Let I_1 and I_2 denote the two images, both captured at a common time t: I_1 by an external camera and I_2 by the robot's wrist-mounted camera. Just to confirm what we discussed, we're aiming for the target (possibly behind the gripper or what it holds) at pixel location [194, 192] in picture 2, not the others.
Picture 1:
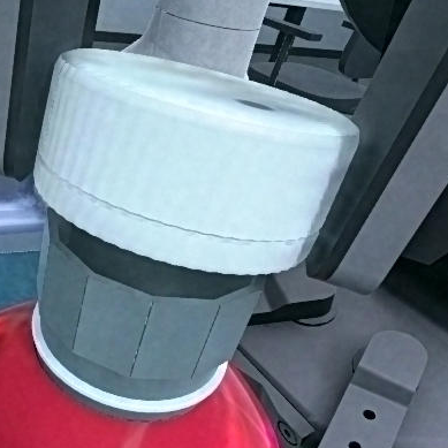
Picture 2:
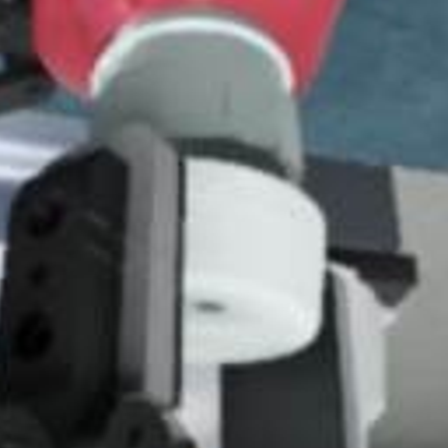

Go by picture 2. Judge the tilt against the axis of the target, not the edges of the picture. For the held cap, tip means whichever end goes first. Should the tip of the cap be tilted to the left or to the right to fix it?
The tip should be tilted to the left.
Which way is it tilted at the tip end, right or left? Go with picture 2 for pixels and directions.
right
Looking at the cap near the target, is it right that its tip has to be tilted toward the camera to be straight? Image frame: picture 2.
No
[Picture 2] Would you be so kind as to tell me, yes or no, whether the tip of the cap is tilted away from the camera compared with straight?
No
